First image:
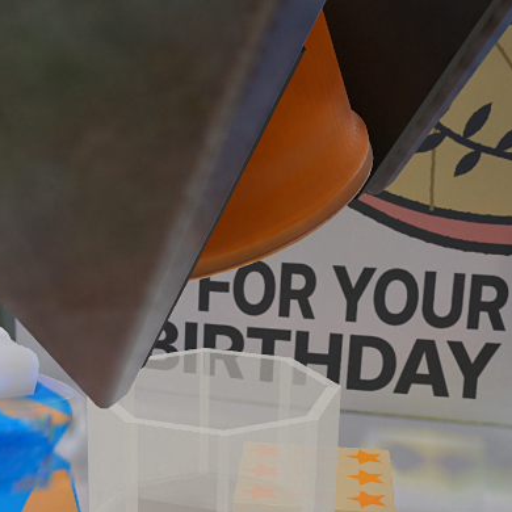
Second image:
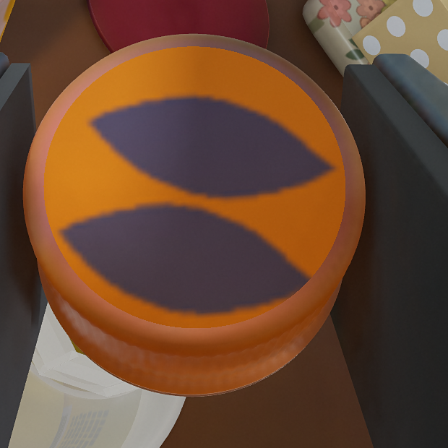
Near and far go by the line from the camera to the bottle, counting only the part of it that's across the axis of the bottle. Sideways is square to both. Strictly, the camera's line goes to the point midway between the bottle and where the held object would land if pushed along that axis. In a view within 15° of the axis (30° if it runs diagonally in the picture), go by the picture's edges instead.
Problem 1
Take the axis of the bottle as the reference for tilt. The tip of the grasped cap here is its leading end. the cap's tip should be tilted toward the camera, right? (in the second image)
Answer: yes
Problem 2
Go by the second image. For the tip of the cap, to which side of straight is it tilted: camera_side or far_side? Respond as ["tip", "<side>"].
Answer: ["tip", "far_side"]
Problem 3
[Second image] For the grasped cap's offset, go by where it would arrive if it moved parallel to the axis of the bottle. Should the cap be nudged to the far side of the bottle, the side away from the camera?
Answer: Yes
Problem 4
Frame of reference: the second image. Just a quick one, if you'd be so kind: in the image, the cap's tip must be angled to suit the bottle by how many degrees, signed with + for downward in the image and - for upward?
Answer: -14°
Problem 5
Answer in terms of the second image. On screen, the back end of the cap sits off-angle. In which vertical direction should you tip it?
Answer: Down
